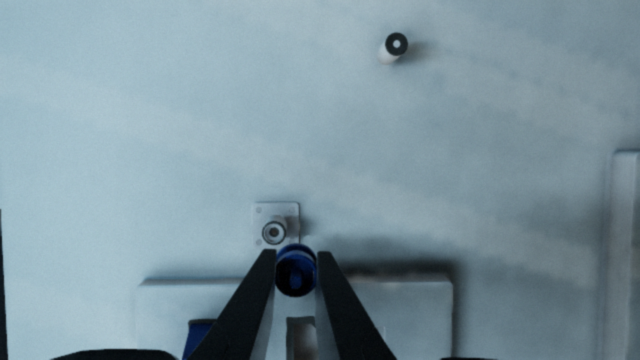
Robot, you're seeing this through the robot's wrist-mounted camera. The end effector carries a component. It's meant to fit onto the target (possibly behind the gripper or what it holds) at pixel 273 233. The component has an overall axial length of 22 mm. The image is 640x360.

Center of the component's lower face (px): (295, 263)
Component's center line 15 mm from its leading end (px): (295, 276)
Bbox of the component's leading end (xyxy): [273, 242, 317, 284]
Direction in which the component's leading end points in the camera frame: [-0.06, -0.07, 1.00]
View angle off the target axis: 11.2°
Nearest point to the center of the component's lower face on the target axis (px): (273, 236)
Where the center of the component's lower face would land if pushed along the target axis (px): (295, 260)
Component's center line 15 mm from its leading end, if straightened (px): (295, 276)
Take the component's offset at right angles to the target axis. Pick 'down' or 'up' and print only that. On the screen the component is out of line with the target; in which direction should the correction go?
up
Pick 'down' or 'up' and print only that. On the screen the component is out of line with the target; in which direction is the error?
down
